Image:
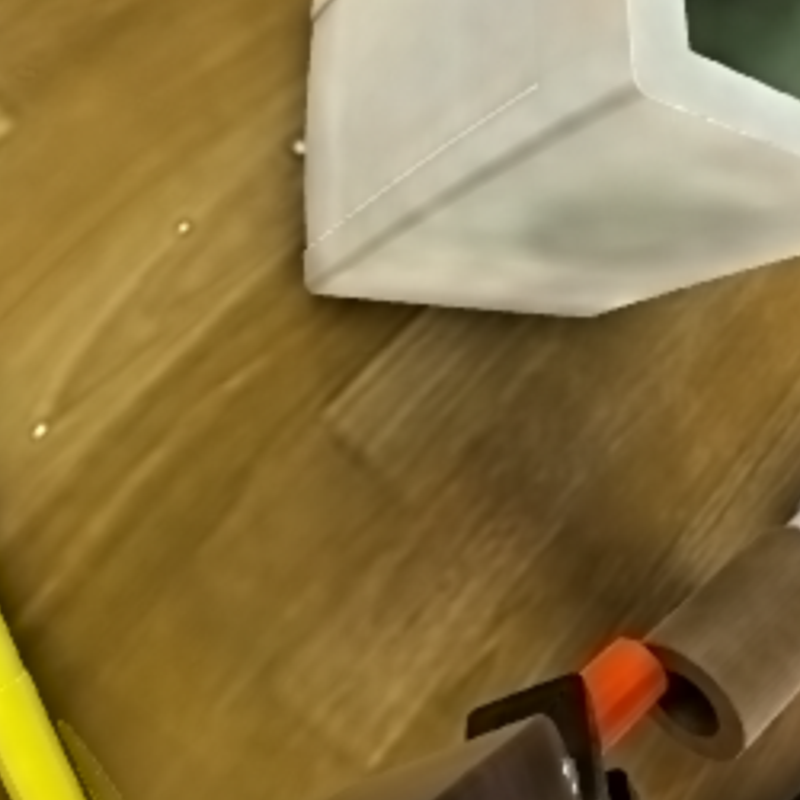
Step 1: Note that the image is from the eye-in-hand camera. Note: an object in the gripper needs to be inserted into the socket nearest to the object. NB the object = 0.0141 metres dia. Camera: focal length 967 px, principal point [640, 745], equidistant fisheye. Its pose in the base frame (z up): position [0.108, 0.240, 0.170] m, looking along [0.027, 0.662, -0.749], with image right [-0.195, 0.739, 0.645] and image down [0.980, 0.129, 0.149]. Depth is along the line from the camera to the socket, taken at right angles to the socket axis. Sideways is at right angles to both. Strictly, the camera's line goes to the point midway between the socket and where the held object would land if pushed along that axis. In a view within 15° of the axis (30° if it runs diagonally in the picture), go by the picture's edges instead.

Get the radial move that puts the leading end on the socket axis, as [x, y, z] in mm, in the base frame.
[5.9, 6.5, 7.4]
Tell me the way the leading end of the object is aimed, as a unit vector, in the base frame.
[-0.74, 0.67, 0.00]
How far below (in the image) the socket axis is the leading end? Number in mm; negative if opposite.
-11.4
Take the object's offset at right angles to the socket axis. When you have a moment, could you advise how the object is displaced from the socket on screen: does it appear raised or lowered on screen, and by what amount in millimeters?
Raised, 11.4 mm
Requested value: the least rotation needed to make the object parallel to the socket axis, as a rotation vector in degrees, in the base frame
[0, 0, 0]
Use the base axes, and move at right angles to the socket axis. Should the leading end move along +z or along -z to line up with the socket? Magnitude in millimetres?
+z, 7.4 mm
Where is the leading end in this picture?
[640, 665]
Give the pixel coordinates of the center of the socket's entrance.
[684, 704]
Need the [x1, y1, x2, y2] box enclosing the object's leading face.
[614, 637, 668, 693]
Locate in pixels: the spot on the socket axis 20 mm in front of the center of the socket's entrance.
[618, 770]
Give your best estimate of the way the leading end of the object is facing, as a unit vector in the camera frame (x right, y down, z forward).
[0.64, -0.64, 0.42]
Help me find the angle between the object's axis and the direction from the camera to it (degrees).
62°
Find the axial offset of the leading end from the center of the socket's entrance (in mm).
0.1 mm
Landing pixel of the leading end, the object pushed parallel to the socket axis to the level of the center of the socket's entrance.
[641, 665]
